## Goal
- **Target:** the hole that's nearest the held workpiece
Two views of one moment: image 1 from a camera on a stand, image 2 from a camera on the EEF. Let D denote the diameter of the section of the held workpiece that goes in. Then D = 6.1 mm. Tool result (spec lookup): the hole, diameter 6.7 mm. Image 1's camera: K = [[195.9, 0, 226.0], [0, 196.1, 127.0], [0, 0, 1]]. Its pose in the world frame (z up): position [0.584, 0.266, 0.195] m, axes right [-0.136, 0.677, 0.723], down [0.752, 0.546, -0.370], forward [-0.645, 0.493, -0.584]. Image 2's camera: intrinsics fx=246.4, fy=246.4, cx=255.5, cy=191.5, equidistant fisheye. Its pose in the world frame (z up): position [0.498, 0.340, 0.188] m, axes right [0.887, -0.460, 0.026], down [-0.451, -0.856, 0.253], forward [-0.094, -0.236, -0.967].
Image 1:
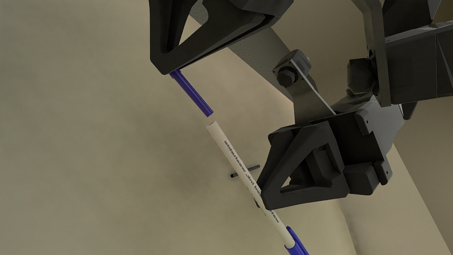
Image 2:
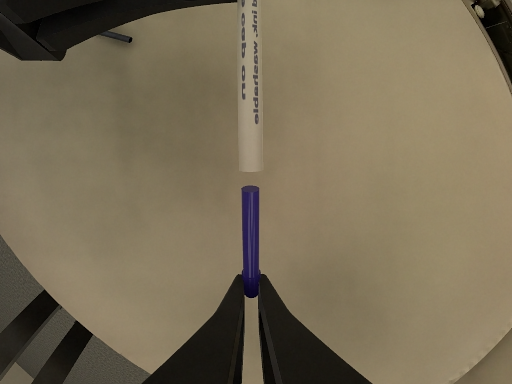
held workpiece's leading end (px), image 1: x=210, y=114
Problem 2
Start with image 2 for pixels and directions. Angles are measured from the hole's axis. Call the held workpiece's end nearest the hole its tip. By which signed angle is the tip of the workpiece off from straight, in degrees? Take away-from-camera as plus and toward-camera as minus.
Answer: -9°
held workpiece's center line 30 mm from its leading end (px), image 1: x=182, y=82
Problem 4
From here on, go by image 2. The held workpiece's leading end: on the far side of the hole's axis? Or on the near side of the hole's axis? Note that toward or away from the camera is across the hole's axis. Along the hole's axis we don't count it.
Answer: near side
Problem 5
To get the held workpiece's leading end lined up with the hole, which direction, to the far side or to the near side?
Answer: far side
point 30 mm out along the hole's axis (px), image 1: x=187, y=88
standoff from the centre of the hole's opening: 0.0057 m
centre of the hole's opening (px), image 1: x=211, y=123
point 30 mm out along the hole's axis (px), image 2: x=252, y=249
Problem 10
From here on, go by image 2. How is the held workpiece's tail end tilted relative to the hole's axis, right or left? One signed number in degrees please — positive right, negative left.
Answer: -1
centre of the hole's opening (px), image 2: x=251, y=169
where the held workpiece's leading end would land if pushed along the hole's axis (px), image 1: x=215, y=121
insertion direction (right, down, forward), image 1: [0.54, 0.83, 0.16]
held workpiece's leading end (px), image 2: x=250, y=188
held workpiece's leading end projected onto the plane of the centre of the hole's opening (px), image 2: x=250, y=171
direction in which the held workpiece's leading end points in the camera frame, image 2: [0.00, -0.92, -0.40]
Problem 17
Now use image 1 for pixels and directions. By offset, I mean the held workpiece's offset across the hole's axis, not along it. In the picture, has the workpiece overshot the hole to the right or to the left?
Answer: It has overshot to the right.
